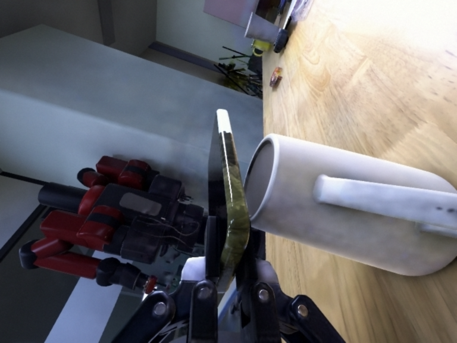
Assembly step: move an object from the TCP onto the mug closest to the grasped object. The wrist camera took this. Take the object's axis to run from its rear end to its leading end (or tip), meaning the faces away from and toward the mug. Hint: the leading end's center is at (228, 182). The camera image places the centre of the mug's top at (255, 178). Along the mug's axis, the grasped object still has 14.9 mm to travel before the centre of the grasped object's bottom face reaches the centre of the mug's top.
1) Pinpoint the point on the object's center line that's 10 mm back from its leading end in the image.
(216, 181)
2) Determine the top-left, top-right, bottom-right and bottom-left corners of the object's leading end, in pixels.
(228, 107), (255, 231), (227, 295), (217, 164)
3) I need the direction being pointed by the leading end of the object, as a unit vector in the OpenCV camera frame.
[0.98, 0.09, 0.18]
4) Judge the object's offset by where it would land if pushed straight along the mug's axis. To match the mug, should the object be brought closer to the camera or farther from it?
Closer
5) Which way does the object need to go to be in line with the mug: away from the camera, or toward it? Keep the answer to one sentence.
It needs to go toward the camera.
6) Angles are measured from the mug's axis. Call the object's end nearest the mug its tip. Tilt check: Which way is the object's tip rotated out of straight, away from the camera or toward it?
The tip is rotated 2° away from the camera.
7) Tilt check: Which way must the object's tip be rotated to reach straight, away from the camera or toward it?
The tip must be rotated 2° toward the camera.
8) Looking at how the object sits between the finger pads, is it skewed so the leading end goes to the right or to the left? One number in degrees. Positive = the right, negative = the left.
88
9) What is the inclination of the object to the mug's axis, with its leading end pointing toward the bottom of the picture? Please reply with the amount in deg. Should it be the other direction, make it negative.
-11
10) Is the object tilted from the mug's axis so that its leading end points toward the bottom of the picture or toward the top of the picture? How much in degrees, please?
11° up
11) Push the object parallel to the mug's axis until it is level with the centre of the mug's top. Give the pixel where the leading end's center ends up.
(244, 187)
